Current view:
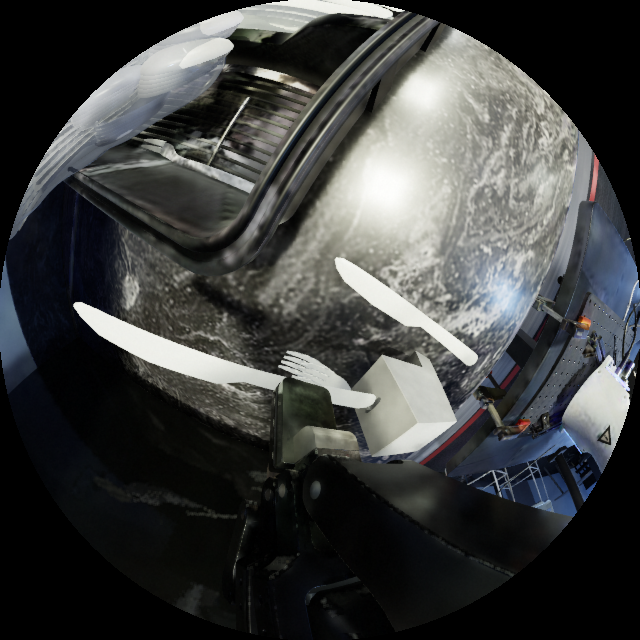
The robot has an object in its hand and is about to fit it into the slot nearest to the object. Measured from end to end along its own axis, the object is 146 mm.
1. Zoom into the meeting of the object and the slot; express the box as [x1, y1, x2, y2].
[340, 350, 440, 450]
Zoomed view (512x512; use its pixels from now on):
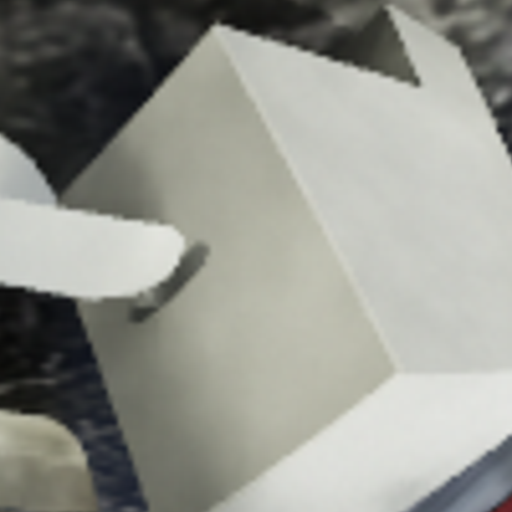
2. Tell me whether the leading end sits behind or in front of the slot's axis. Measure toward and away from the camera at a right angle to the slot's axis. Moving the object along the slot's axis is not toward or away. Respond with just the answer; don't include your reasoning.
in front
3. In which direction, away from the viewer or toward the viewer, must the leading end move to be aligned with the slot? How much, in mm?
away, 2.3 mm
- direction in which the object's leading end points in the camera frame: [0.84, 0.32, 0.43]
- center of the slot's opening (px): x=168, y=286
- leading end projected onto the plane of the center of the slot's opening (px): x=185, y=271
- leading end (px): x=166, y=269
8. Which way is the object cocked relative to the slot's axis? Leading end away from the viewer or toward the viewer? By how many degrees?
away, 1 degree
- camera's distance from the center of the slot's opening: 12.7 cm
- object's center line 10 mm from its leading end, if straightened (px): x=95, y=260
